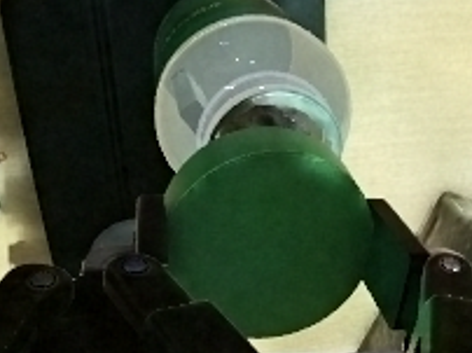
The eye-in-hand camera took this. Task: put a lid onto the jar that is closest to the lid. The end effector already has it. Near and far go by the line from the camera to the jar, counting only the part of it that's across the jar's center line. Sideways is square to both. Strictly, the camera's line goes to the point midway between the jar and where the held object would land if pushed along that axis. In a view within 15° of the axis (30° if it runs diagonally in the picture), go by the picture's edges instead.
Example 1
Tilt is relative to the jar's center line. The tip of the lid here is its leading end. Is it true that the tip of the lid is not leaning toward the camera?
Yes
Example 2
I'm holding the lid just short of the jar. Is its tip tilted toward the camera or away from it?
Away from the camera.
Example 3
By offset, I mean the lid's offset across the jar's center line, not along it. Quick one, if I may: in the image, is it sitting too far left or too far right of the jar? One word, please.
left
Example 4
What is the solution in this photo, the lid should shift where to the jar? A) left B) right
B
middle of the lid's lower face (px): (260, 223)
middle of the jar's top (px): (275, 158)
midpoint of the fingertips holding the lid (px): (263, 217)
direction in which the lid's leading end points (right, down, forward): [0.01, -0.37, 0.93]
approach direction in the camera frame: [-0.01, -0.42, 0.91]
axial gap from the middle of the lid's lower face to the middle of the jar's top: 33 mm
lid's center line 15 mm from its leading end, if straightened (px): (270, 250)
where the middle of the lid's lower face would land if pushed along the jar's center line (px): (244, 174)
